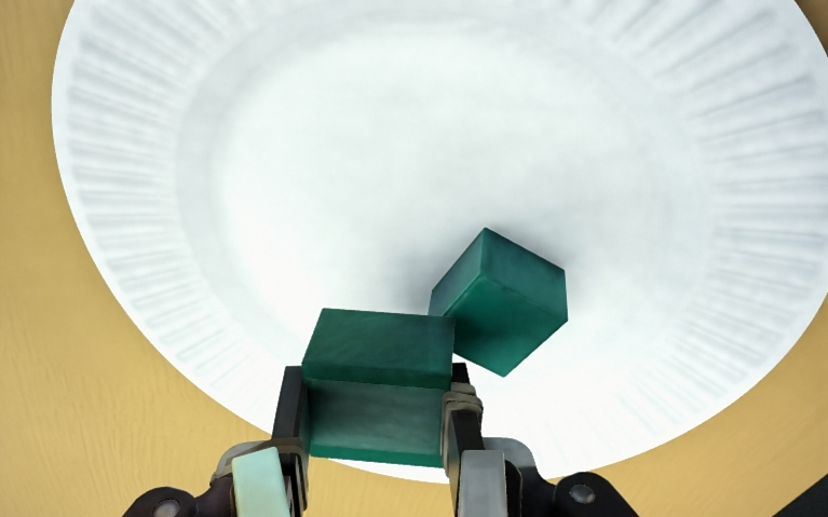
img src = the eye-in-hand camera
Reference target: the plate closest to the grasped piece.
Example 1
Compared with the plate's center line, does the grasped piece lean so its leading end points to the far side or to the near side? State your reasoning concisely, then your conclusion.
Leading end at (388, 356)
20 mm back along its center line: (379, 401)
If it were straight, that would be at (376, 408)
The difference has a component of 6.6 px to the near side
At about 2.05 px/mm, that's 6.6 / 2.05 = 3.2 mm
Its tail end leans asin(3.2 / 20) = 9° that way, so its leading end points to the far side
=> far side
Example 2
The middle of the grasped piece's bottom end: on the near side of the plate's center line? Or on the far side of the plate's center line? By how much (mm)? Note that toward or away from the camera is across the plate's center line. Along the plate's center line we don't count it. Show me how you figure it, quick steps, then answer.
Leading end at (388, 356), plate at (413, 258)
Gap along the axis ≈ 18.1 mm
Pushed straight in, it lands at (397, 316)
Its miss has a component of 60.4 px to the far side
Scale that way ≈ 2.22 px/mm
Offset = 60.4 / 2.22 = 27.2 mm
=> far side, 27.2 mm
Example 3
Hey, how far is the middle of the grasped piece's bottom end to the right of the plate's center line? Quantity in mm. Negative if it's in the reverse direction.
-0.7
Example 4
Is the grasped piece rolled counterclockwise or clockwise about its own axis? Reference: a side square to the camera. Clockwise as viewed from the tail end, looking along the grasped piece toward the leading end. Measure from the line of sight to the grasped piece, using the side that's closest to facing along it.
counterclockwise
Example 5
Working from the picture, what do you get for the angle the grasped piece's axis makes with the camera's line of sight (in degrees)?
41 degrees
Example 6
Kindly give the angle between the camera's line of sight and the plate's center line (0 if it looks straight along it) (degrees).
40 degrees
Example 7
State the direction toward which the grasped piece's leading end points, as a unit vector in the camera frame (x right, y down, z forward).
[0.09, -0.51, 0.86]
